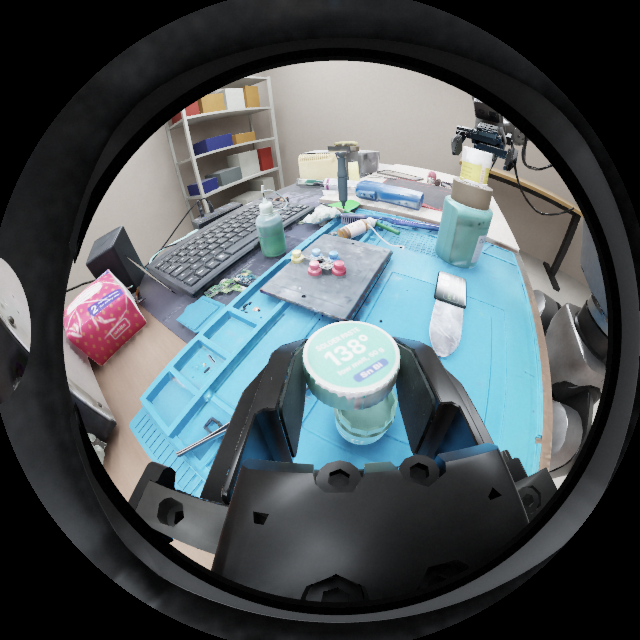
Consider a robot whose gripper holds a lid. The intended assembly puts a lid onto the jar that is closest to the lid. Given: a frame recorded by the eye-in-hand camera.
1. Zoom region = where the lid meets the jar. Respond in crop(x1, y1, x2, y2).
crop(260, 290, 430, 460)
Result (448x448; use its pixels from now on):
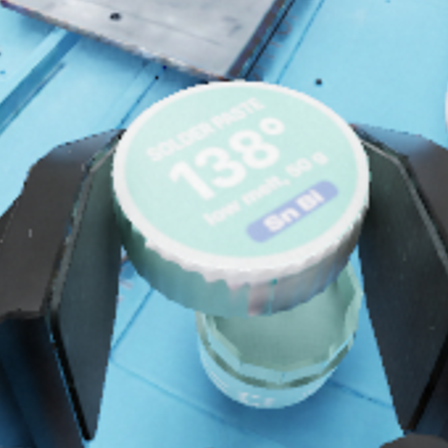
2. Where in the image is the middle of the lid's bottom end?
(238, 214)
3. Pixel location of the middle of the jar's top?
(282, 294)
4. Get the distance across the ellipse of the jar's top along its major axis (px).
161 px
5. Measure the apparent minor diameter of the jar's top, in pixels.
144 px
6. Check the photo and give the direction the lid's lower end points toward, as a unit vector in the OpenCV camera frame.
[0.06, 0.78, 0.62]
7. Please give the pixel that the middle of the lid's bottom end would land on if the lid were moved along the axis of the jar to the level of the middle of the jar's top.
(232, 288)
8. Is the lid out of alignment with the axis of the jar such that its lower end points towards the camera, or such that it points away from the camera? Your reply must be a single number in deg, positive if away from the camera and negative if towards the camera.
-8
